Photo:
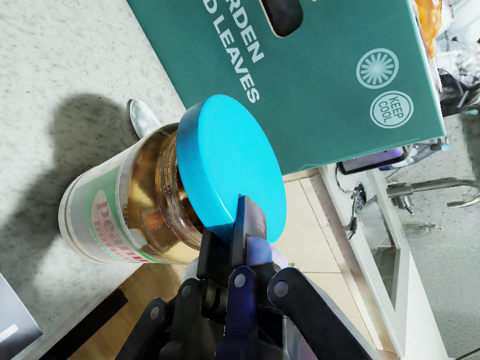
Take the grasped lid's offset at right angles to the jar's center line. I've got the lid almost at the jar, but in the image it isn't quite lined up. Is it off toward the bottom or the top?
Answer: top
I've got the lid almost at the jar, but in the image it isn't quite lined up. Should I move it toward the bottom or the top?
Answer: bottom
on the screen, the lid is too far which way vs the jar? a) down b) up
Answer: b
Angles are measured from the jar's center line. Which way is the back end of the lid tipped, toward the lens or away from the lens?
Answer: Away from the lens
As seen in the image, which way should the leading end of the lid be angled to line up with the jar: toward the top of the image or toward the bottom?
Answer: top
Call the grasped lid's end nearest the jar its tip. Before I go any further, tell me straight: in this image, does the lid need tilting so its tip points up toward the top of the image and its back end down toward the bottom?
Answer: Yes
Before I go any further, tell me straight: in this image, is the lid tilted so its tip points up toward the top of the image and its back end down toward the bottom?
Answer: No
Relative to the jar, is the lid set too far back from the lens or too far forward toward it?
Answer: Too far forward toward the lens, 7 mm.
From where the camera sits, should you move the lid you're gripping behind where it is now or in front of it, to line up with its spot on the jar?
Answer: Behind
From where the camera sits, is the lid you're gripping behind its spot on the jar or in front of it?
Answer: In front
